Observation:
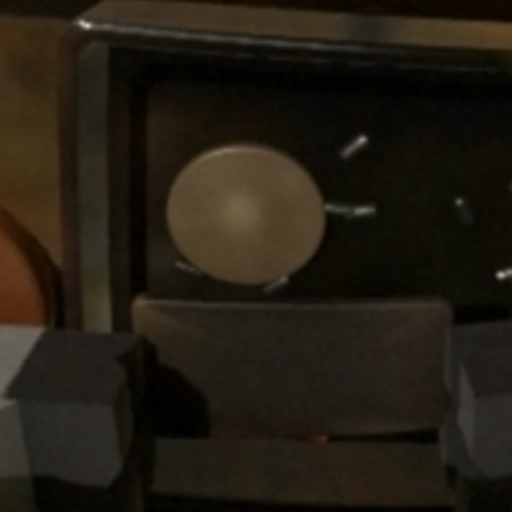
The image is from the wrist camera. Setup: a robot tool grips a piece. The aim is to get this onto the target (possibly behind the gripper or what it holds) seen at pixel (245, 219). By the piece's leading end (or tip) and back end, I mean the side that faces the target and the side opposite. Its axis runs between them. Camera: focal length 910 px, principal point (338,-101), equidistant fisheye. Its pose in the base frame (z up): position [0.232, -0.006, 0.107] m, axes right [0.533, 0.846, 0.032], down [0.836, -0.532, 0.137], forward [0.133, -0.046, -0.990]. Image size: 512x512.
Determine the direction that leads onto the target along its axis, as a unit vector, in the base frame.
[0.00, 0.00, -1.00]
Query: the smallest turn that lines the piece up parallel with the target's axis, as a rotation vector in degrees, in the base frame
[5, 6, 0]
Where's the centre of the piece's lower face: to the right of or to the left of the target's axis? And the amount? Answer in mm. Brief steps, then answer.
Leading end at (295,362), target at (245,219)
Gap along the axis ≈ 27.3 mm
Pushed straight on, it lands at (298,234)
Its miss has a component of 53.0 px to the right
Scale that way ≈ 7.99 px/mm
Offset = 53.0 / 7.99 = 6.6 mm
Answer: 6.6 mm right
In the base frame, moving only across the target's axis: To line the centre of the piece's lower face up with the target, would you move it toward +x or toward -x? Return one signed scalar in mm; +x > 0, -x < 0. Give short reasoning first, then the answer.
Move to the right ≈ -6.6 mm, along [0.61, 0.79, 0.00]
Move further from the camera ≈ -1.5 mm, along [0.79, -0.61, 0.00]
x: -6.6 × 0.61 + -1.5 × 0.79 = -5.2 mm
Answer: -5.2
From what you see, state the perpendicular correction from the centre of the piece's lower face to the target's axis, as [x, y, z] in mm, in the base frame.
[-5.2, -4.3, 0.0]
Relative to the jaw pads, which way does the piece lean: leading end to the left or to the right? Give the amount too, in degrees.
Can't tell exactly from this view: probably between 22° left and 10° right. A closer look or another angle would help.
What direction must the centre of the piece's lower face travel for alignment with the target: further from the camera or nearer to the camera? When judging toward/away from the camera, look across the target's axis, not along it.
nearer
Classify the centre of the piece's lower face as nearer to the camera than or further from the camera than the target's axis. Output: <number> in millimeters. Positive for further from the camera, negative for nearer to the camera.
+1.5
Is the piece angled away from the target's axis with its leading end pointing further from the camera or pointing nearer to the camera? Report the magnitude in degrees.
8° further
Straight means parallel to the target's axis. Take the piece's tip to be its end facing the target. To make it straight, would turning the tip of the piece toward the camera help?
Yes
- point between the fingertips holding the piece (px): (296,387)
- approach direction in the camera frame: [-0.03, -0.14, 0.99]
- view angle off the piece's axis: 29°
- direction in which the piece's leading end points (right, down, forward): [-0.05, 0.00, 1.00]
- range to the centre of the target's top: 11.6 cm
